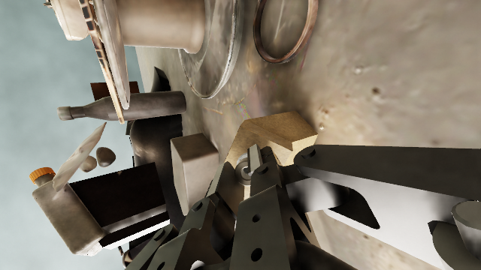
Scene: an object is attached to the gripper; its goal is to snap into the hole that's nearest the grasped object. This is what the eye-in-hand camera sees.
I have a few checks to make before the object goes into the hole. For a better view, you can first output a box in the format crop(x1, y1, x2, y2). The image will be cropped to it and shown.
crop(210, 110, 310, 210)
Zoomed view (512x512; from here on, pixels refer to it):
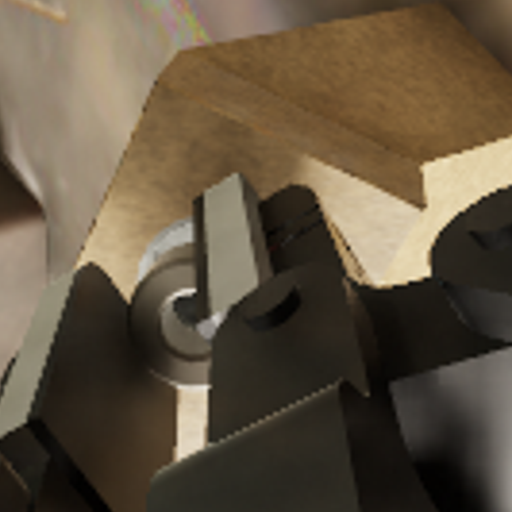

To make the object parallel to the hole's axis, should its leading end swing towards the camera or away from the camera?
towards

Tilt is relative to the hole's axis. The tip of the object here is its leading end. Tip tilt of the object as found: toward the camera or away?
As found, the tip is tilted 14° away from the camera.

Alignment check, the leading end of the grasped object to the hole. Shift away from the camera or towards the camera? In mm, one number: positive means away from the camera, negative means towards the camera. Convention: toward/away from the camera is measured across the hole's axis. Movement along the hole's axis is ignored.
+0.5

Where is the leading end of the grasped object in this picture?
(202, 301)

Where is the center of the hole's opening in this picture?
(219, 290)

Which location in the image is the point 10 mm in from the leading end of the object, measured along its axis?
(193, 324)

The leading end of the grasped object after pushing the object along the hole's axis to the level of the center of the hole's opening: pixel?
(208, 283)

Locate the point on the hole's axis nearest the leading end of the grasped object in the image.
(213, 308)
